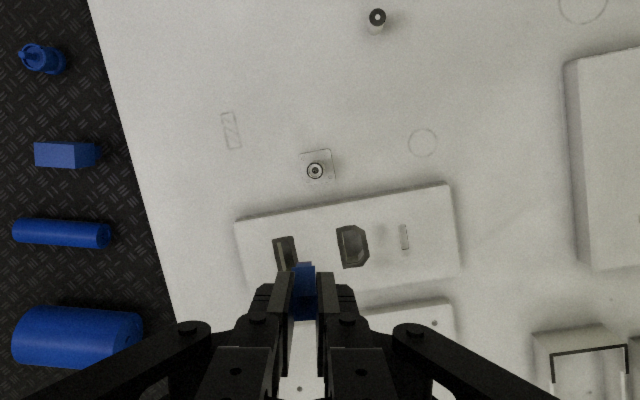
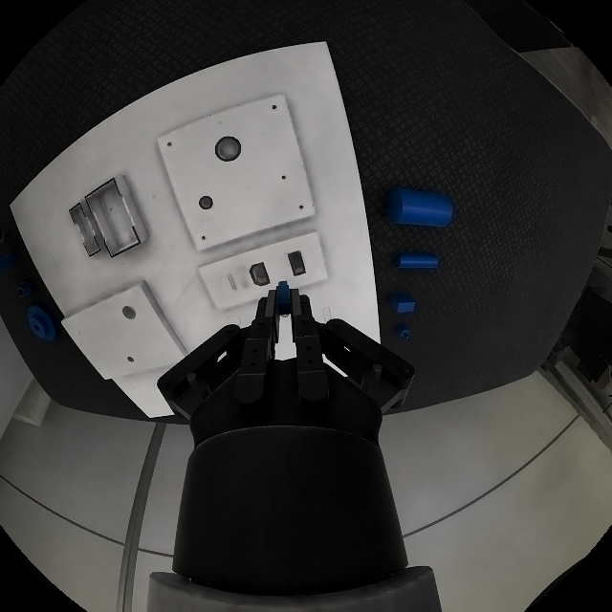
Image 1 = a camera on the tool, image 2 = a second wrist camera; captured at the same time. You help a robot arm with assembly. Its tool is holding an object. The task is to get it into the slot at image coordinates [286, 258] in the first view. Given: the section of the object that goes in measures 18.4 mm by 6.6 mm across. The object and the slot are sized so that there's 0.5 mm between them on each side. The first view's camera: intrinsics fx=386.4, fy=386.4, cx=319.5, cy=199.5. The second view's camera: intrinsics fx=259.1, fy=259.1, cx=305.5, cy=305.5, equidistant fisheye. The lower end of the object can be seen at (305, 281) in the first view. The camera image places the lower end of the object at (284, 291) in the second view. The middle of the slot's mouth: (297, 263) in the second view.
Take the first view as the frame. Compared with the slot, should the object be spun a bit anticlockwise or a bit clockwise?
anticlockwise
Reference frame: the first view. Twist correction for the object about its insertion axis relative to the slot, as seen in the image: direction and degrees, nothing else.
counterclockwise 6°
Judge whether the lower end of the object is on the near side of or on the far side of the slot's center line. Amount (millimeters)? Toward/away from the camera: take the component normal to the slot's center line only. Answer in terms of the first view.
near side, 8.8 mm
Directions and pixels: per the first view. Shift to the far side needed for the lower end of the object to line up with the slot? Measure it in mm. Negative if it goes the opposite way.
8.8
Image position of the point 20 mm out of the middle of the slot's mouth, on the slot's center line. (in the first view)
(280, 271)
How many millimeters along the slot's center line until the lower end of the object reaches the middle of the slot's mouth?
41.7 mm
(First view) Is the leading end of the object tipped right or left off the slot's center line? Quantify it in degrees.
left, 4 deg
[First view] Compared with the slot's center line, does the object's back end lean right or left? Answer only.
right
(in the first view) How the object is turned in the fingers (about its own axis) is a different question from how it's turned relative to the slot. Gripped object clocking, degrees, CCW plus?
+6°
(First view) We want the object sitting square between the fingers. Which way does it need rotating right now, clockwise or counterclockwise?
It needs rotating clockwise, by 6°.
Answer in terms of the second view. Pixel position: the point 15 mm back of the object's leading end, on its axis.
(284, 301)
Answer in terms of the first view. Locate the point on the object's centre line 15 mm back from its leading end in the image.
(305, 296)
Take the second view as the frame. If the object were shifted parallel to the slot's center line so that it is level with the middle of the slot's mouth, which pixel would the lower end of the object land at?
(281, 269)
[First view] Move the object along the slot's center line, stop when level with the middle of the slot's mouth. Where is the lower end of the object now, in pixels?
(313, 251)
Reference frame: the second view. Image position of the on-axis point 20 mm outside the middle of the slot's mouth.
(299, 272)
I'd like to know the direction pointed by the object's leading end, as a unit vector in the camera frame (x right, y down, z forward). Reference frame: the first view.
[-0.02, -0.17, 0.98]
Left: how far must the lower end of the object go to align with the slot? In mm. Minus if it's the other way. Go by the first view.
12.6
